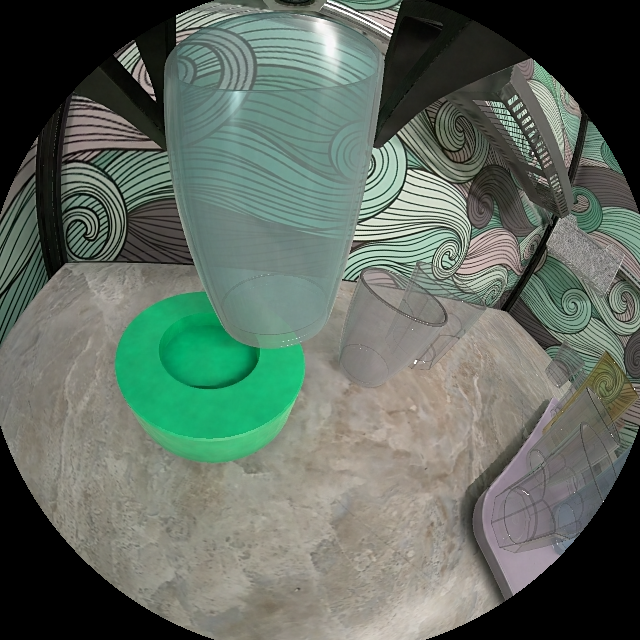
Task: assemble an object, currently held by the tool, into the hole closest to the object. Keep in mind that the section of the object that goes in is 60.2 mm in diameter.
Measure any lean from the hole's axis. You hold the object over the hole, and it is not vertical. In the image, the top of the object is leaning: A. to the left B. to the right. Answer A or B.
A
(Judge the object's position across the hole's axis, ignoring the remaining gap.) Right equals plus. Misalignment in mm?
34.3 mm
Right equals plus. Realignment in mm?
-34.3 mm
